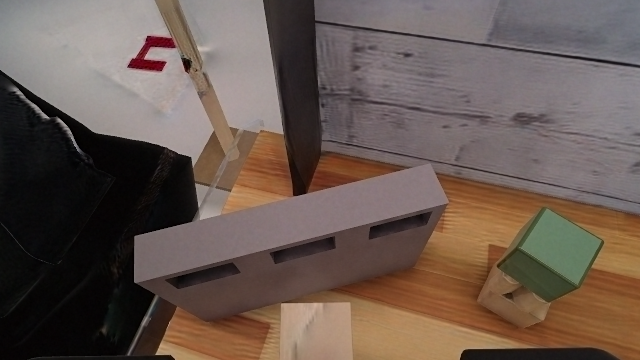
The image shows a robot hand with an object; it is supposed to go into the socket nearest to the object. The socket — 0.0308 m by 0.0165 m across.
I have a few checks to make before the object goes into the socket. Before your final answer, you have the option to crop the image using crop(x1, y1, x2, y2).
crop(160, 140, 380, 360)
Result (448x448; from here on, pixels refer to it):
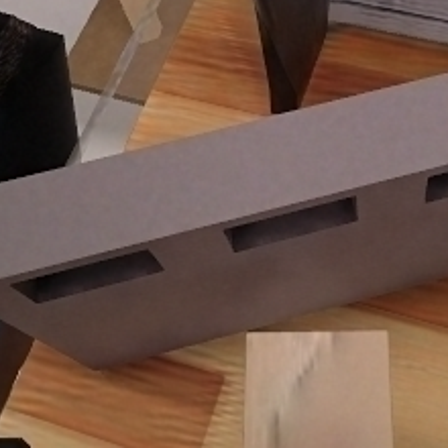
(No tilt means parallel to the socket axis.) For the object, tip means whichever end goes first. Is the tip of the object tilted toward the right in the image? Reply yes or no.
yes
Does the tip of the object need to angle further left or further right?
Further left
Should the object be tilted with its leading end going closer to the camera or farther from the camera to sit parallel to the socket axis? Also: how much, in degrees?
farther, 4.3 degrees
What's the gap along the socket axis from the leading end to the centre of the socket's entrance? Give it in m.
0.0265 m
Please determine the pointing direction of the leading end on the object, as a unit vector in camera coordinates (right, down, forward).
[-0.01, -0.89, 0.45]
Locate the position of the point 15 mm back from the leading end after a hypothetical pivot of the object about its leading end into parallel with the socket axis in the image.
[335, 410]
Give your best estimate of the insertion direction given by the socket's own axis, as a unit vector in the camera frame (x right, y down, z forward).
[-0.24, -0.83, 0.51]
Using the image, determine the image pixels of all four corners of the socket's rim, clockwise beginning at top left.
[222, 229], [356, 195], [357, 220], [234, 252]
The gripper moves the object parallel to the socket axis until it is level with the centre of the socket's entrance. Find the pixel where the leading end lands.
[290, 219]
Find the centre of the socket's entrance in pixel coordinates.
[293, 225]
